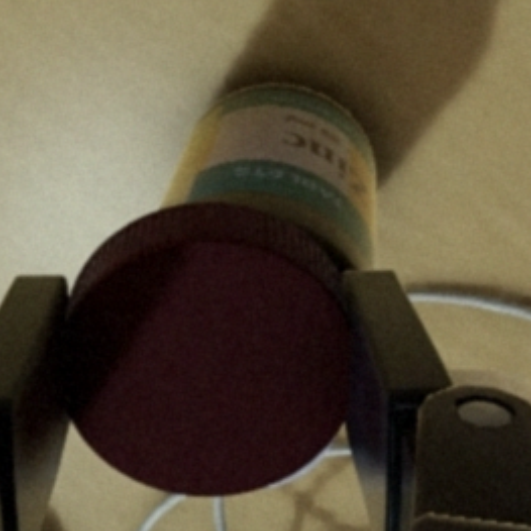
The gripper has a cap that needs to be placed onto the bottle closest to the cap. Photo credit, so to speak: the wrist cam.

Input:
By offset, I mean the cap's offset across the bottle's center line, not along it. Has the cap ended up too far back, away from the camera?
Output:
No
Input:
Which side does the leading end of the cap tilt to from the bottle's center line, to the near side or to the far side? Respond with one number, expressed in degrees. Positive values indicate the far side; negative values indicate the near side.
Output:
6
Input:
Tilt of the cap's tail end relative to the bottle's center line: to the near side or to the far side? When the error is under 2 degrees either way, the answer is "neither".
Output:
near side
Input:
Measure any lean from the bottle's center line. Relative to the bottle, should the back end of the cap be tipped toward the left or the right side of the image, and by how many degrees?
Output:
Toward the left side, 8 degrees
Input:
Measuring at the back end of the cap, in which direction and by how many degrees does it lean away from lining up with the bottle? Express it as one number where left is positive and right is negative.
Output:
-8°
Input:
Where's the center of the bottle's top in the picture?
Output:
x=230, y=407
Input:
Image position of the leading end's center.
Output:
x=209, y=331
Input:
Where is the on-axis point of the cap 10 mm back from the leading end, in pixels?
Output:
x=208, y=374
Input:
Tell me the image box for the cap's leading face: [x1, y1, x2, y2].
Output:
[65, 201, 351, 450]
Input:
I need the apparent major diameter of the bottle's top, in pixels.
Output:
217 px
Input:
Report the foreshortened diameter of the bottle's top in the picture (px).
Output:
170 px
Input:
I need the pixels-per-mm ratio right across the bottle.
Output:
6.2
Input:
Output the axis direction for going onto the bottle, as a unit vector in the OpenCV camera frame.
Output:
[0.14, -0.38, 0.91]
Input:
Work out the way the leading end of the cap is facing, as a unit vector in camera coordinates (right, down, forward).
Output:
[-0.01, -0.32, 0.95]
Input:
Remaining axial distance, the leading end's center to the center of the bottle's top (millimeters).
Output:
10 mm
